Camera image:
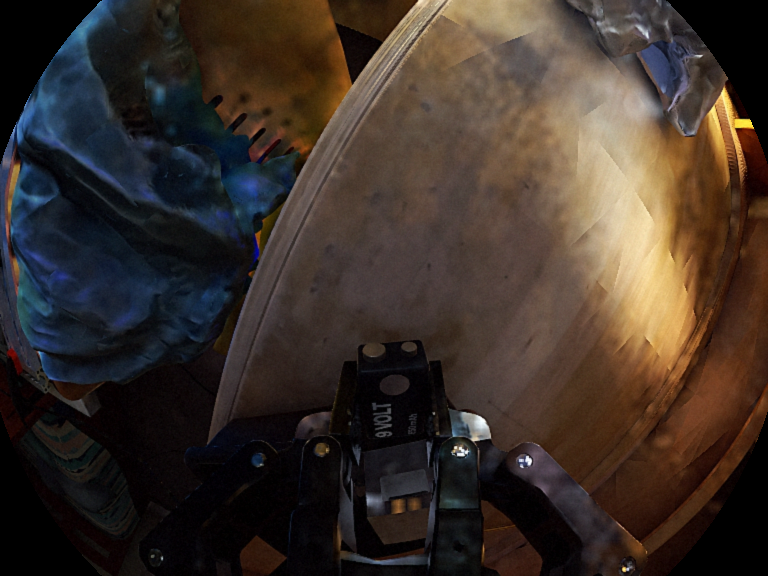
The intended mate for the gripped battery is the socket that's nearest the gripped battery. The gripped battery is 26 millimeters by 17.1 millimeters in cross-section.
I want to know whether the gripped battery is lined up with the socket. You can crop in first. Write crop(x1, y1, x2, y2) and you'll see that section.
crop(280, 280, 530, 530)
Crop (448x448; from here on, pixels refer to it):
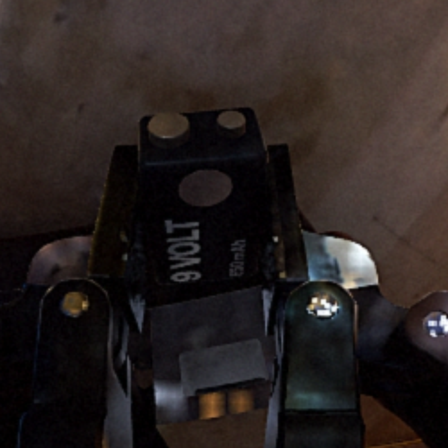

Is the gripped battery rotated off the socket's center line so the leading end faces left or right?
Left

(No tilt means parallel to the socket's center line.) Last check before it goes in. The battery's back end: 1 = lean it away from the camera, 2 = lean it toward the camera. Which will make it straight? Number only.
1

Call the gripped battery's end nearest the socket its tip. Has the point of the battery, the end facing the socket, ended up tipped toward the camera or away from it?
Away from it

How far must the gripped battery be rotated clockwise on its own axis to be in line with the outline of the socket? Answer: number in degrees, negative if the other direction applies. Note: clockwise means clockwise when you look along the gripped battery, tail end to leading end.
-1

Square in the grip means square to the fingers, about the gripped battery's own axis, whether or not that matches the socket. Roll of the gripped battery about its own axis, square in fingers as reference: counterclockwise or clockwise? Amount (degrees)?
7° counterclockwise

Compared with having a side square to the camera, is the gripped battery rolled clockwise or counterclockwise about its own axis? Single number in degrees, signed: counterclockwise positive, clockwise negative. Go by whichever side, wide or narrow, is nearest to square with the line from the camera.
5

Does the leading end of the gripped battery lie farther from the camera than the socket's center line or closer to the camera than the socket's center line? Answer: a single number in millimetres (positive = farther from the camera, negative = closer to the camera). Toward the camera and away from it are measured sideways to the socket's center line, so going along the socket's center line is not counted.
6.1
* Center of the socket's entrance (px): (222, 367)
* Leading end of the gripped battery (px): (204, 257)
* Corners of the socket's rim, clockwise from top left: (178, 352), (259, 337), (269, 381), (183, 397)
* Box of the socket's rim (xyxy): [178, 337, 269, 397]
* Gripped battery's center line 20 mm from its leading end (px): (202, 210)
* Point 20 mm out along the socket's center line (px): (213, 335)
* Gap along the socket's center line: 48.7 mm
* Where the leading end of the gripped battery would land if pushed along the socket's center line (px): (227, 350)
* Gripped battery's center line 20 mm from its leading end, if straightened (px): (191, 203)
